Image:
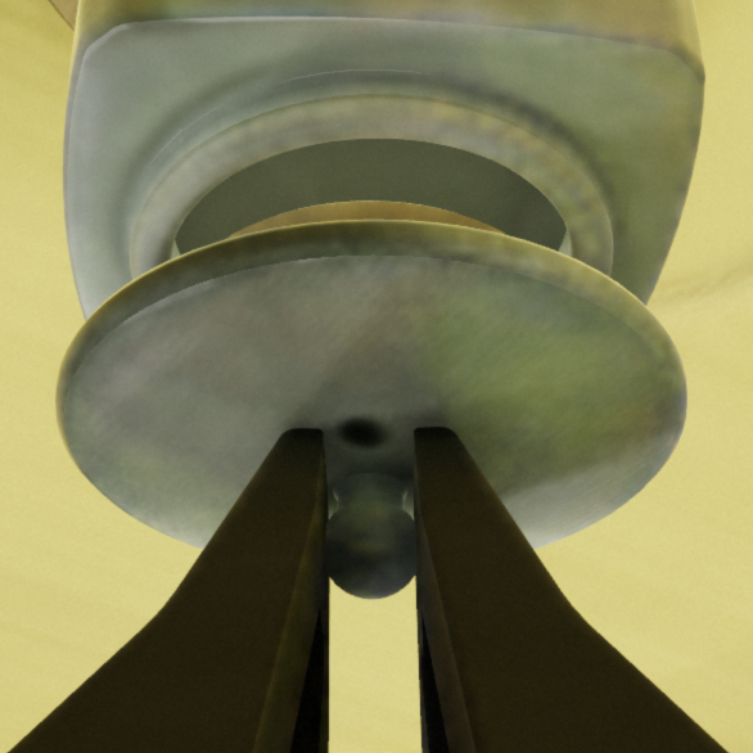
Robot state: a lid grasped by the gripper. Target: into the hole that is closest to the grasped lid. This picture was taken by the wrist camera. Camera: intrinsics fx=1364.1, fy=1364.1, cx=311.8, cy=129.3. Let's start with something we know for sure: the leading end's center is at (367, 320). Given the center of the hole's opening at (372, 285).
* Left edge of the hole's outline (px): (166, 290)
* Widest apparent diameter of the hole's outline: 411 px
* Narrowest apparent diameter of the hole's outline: 255 px
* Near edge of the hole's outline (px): (368, 141)
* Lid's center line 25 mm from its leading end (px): (371, 572)
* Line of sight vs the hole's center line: 51.7°
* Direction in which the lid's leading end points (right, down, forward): [0.01, -0.73, 0.68]
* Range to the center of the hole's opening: 13.7 cm
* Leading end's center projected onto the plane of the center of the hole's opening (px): (365, 265)
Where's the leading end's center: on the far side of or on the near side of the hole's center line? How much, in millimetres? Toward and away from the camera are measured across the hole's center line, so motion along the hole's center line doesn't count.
Near side, 3.2 mm
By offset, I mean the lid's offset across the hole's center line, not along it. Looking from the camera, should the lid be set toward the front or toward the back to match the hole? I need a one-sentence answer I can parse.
It should be set toward the back.
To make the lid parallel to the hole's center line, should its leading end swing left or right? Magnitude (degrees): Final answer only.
Left, 0.4°
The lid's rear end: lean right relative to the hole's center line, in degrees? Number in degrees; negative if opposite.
-0.4
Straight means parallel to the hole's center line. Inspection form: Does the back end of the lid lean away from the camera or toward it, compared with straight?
The back end leans 2.0° away from the camera.
